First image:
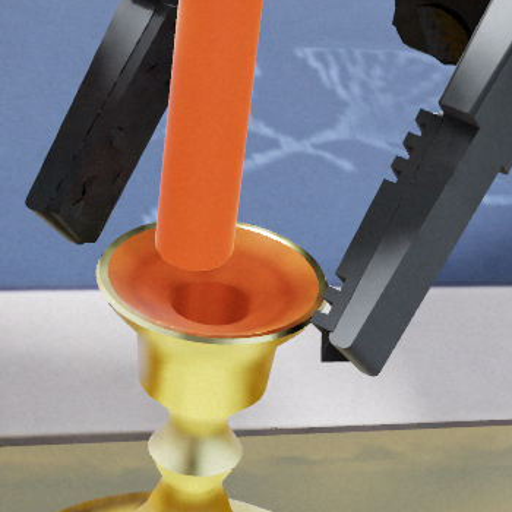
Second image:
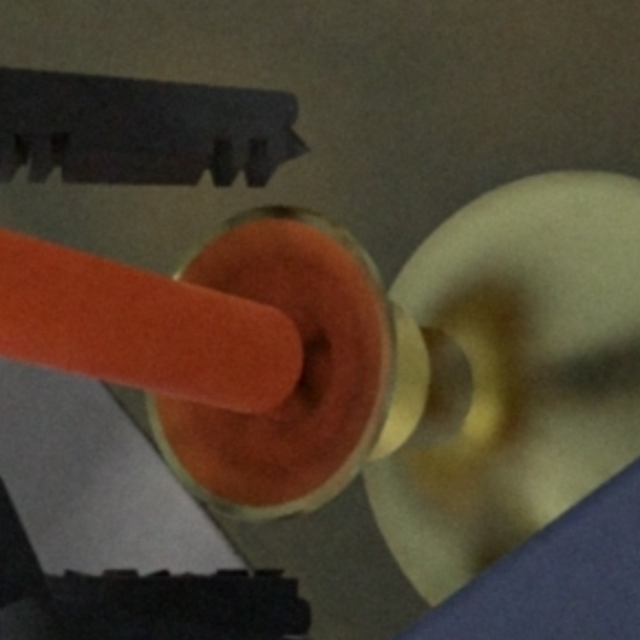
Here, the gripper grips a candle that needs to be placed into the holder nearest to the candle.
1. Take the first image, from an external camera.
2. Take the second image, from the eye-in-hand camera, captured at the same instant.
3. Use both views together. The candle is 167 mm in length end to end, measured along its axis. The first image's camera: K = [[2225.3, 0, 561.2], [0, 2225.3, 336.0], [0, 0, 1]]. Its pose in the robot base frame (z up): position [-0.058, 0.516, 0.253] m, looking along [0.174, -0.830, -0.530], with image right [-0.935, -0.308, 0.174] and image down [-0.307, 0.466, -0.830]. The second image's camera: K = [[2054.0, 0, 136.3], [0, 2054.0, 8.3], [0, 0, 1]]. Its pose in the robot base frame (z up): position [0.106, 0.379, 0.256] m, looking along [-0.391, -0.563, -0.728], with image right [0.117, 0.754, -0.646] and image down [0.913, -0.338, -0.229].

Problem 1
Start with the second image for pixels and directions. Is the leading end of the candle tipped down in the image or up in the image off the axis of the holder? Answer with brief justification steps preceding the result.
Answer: Leading end at (262, 360)
30 mm back along its center line: (88, 315)
If it were straight, that would be at (76, 328)
The difference has a component of 14.6 px up in the image
At about 10.42 px/mm, that's 14.6 / 10.42 = 1.4 mm
Its tail end leans asin(1.4 / 30) = 3° that way, so its leading end points down in the image
Final answer: down
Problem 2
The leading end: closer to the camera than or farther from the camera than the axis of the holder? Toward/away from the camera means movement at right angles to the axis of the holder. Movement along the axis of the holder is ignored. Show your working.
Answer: The second image: leading end at (262, 360), holder at (261, 360)
The first image: leading end at (193, 250), holder at (214, 275)
Let g be the gap along the axis, d the offset away from the second image's camera, and s the offset downward in the second image
s ≈ 0.0 mm
In the second image it looks -0.1 mm out along the axis: 0.61 g + 0.79 d = -0.1
In the first image it looks 3.4 mm out along the axis: 0.85 g + 0.38 d + 0.37 s = 3.4
Solving: g = 6.2 mm, d = -4.9 mm
Final answer: closer
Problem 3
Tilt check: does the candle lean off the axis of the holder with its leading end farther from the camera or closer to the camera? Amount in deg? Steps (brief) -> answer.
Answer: Leading end at (262, 360)
30 mm back along its center line: (88, 315)
If it were straight, that would be at (76, 328)
The difference has a component of 8.7 px closer to the camera
At about 7.59 px/mm, that's 8.7 / 7.59 = 1.1 mm
Its tail end leans asin(1.1 / 30) = 2° that way, so its leading end points farther from the camera
Final answer: farther, 2°
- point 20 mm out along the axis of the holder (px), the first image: (226, 161)
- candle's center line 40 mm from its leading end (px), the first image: (219, 15)
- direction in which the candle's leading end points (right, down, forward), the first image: [-0.18, 0.79, 0.58]
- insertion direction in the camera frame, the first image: [-0.17, 0.83, 0.53]
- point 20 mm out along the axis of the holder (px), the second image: (146, 340)
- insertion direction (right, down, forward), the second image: [0.65, 0.23, 0.73]
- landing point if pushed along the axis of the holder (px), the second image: (296, 366)
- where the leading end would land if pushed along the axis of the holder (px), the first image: (190, 285)
